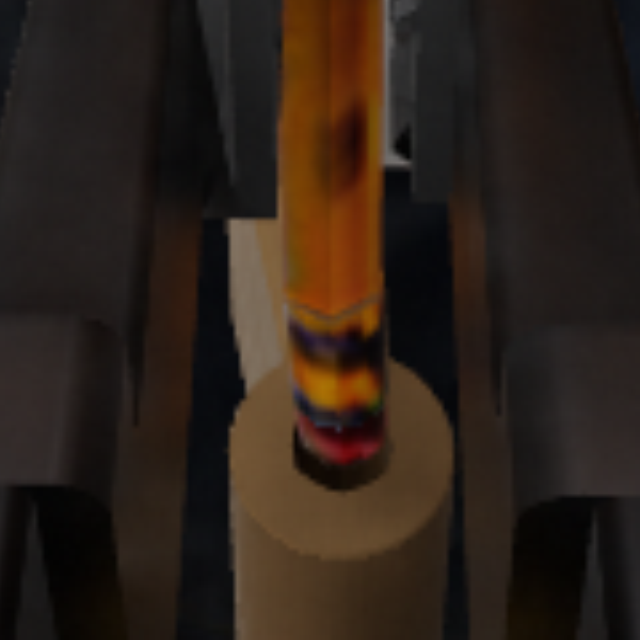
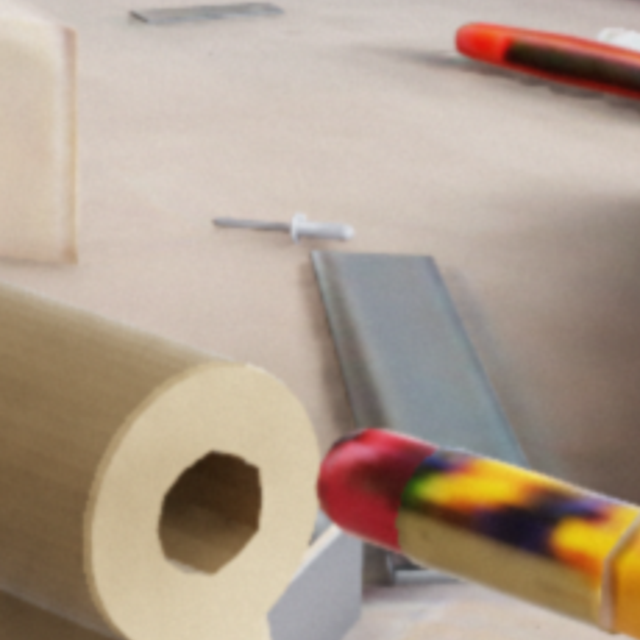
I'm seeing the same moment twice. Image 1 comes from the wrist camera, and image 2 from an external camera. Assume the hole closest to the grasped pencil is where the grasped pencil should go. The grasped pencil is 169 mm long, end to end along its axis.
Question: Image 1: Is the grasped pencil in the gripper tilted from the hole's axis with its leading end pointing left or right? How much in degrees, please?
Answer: right, 1 deg

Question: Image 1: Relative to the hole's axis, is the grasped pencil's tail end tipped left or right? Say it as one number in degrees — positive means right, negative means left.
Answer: -1

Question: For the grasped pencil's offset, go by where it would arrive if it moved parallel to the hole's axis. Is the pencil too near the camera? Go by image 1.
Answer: Yes

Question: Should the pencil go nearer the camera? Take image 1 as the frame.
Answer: No

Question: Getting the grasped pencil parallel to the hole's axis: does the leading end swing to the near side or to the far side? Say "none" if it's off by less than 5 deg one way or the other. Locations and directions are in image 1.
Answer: none
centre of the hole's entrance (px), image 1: (341, 446)
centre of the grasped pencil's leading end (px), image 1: (342, 436)
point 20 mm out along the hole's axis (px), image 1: (343, 319)
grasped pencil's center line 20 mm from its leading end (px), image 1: (338, 298)
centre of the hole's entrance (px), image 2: (212, 513)
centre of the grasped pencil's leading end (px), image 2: (347, 474)
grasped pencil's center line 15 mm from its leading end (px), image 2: (531, 540)
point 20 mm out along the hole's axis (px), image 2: (434, 599)
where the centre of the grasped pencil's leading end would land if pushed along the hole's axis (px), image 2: (212, 425)
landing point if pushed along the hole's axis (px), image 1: (341, 511)

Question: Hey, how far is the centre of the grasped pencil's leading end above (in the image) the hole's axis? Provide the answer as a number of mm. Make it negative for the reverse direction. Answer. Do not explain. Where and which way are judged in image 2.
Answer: 5.6

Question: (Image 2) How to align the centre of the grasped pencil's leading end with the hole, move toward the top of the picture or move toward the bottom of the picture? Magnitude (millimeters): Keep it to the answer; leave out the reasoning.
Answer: down, 5.6 mm
